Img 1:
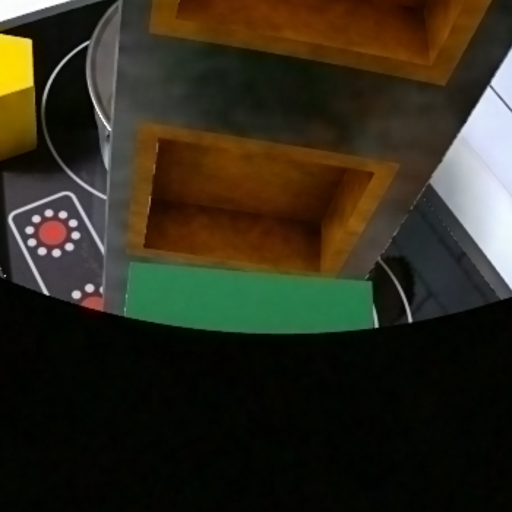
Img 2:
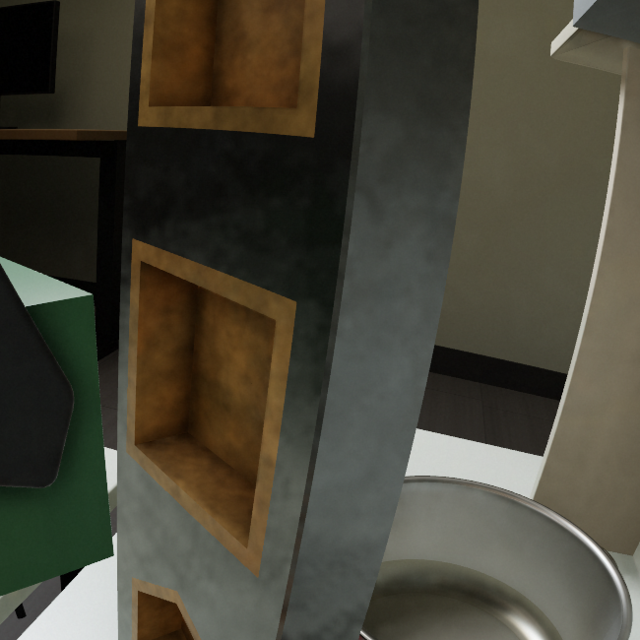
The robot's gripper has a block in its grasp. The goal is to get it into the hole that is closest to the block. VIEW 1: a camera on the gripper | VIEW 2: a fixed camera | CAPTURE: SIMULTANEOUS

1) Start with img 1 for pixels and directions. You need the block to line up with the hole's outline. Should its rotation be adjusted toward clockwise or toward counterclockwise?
It should be adjusted toward clockwise.
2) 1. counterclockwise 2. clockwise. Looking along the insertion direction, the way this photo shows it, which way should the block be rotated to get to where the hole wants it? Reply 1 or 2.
2
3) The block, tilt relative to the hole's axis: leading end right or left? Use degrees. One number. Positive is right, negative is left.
-1
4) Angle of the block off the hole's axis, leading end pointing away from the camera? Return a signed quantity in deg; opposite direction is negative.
-3
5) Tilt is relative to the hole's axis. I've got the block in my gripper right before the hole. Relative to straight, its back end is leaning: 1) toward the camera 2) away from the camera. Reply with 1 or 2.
2
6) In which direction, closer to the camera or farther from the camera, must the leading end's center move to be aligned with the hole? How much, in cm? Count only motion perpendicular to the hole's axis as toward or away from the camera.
Farther, 0.5 cm
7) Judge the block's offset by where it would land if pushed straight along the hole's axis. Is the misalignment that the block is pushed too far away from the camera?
No
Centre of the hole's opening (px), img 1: x=249, y=213
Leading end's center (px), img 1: x=240, y=317
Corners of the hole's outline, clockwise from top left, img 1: x=158, y=137, x=375, y=172, x=320, y=273, x=143, y=247
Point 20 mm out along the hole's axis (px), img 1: x=242, y=303
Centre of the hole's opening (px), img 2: x=190, y=395
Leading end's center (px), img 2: x=48, y=392
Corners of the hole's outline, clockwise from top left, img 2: x=140, y=260, x=276, y=320, x=247, y=549, x=134, y=444
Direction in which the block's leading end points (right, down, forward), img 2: [0.82, -0.22, 0.52]
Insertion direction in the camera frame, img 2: [0.84, -0.16, 0.52]
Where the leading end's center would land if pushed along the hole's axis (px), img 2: x=189, y=367
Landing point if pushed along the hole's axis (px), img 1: x=248, y=199
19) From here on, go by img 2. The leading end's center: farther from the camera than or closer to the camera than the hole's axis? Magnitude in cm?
Closer, 0.1 cm
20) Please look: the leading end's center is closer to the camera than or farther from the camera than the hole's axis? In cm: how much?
Closer, 0.1 cm
